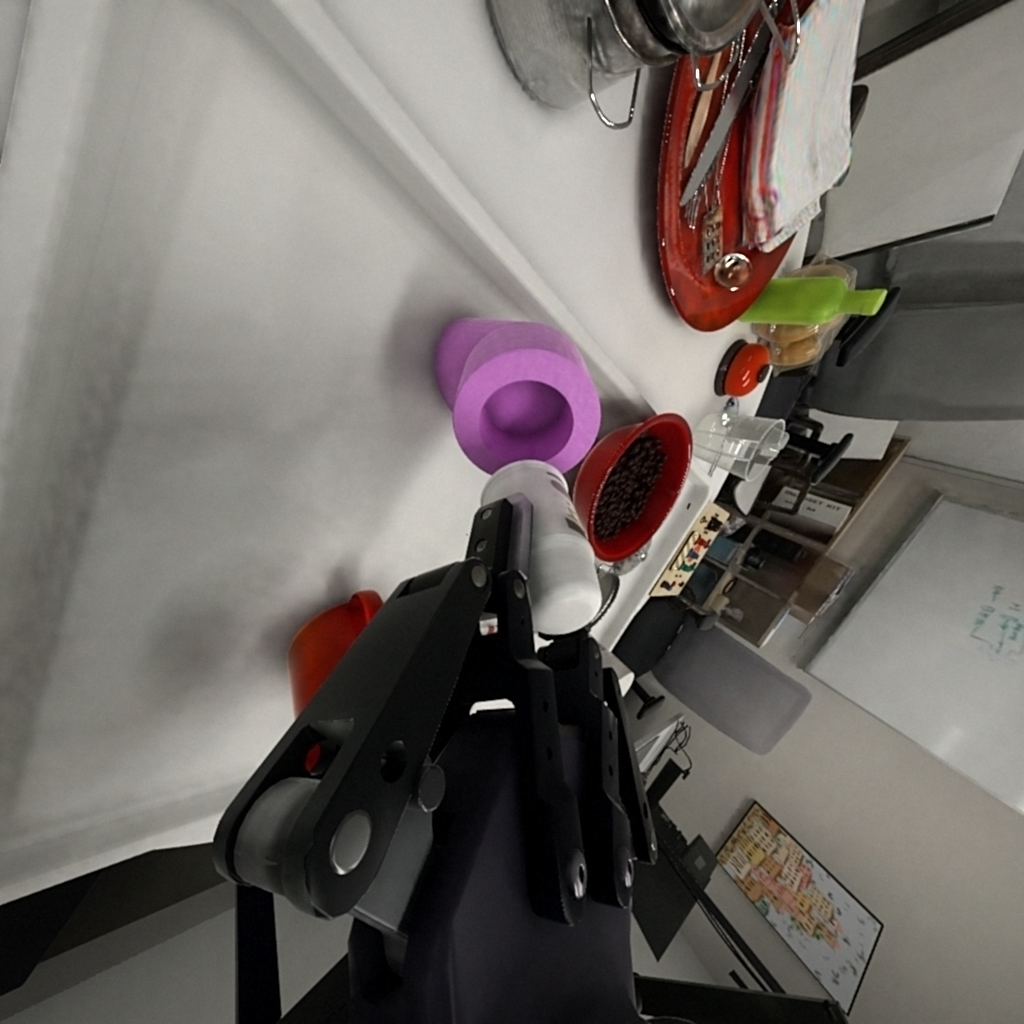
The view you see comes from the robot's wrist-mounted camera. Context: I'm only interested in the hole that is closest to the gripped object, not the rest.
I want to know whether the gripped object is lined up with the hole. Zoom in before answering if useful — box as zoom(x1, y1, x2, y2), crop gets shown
zoom(330, 300, 740, 710)
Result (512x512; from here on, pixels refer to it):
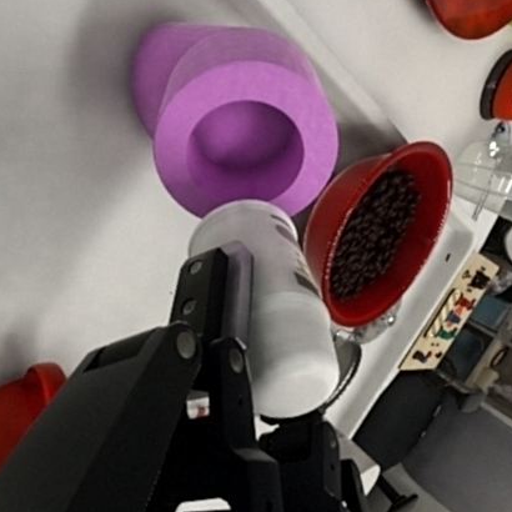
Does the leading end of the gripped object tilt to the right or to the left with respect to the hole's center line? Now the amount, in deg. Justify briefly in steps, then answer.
Leading end at x=242, y=248
50 mm back along its center line: x=274, y=338
If it were straight, that would be at x=245, y=351
The difference has a component of 29.9 px to the right
At about 3.11 px/mm, that's 29.9 / 3.11 = 9.6 mm
Its rear end leans asin(9.6 / 50) = 11° that way, so its leading end points to the left
So: 11° left
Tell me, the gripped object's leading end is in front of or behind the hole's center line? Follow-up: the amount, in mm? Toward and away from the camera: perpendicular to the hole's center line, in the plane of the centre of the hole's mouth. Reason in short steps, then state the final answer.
Leading end at x=242, y=248, hole at x=244, y=158
Gap along the axis ≈ 19.4 mm
Pushed straight in, it lands at x=241, y=219
Its miss has a component of 59.8 px away from the viewer
Scale that way ≈ 1.99 px/mm
Offset = 59.8 / 1.99 = 30.1 mm
So: 30.1 mm behind
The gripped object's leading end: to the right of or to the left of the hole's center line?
Left
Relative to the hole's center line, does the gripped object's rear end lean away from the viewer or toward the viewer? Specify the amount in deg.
6° toward
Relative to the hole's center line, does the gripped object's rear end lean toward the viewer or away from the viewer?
Toward
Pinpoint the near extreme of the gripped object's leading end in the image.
x=239, y=199
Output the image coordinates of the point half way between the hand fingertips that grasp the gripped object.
x=259, y=289
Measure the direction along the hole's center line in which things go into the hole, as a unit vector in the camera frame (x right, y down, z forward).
[0.01, -0.70, 0.71]
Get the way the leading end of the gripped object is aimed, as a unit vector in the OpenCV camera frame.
[-0.18, -0.60, 0.78]
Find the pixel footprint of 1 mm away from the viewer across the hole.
2.3
